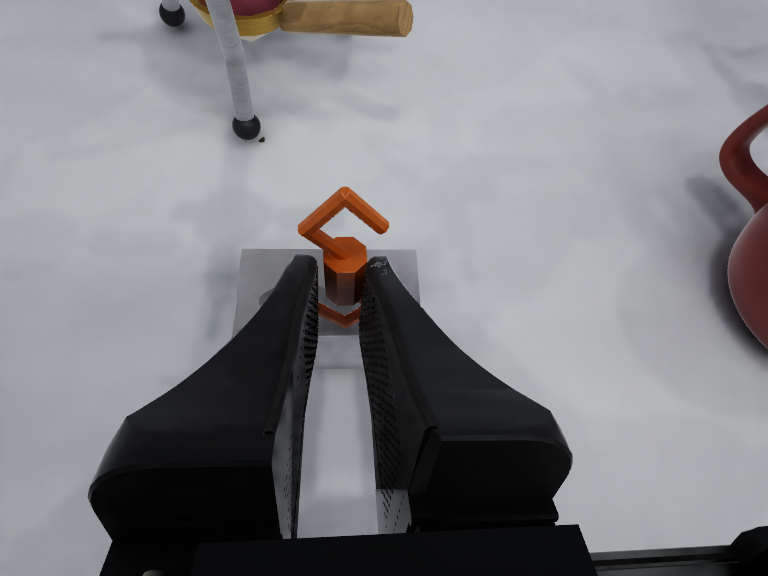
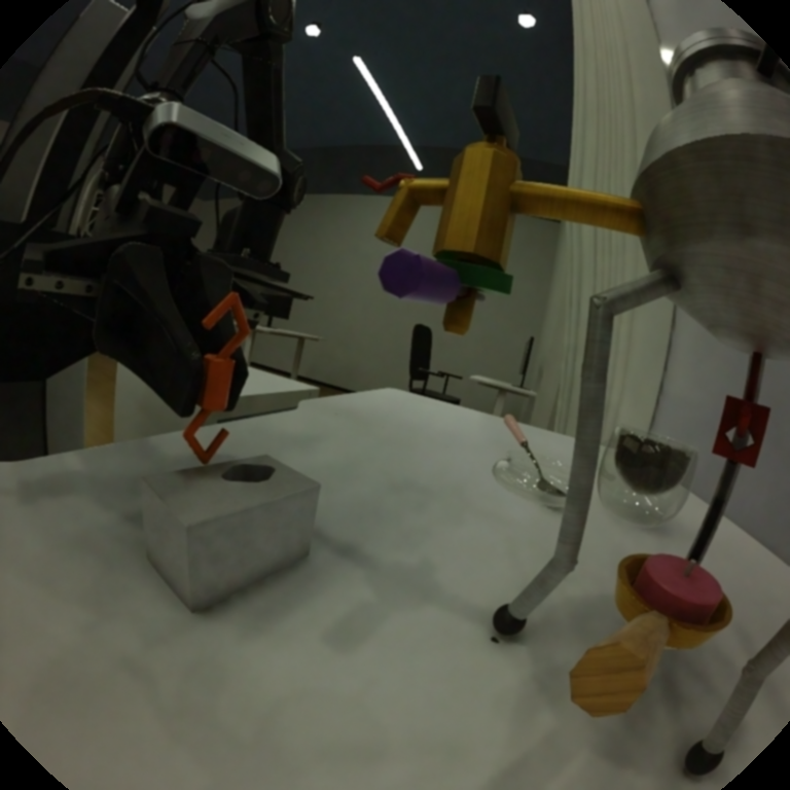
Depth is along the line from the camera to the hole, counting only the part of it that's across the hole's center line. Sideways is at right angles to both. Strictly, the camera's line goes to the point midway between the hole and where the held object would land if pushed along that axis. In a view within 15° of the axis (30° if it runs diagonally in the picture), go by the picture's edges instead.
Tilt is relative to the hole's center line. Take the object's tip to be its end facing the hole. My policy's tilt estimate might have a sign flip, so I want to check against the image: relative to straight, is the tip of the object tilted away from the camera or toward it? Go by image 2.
The tip is tilted away from the camera.
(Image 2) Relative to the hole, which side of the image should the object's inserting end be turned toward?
Right
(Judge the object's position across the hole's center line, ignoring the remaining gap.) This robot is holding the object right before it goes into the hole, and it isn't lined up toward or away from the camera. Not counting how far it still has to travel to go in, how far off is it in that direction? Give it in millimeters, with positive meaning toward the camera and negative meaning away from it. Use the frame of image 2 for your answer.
+1.9 mm
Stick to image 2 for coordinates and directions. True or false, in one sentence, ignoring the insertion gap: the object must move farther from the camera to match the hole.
True, it must move farther from the camera.
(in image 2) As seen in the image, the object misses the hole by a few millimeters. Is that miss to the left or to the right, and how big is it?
To the left, 18.6 mm
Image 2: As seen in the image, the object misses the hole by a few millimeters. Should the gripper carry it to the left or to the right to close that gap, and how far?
To the right, 18.6 mm
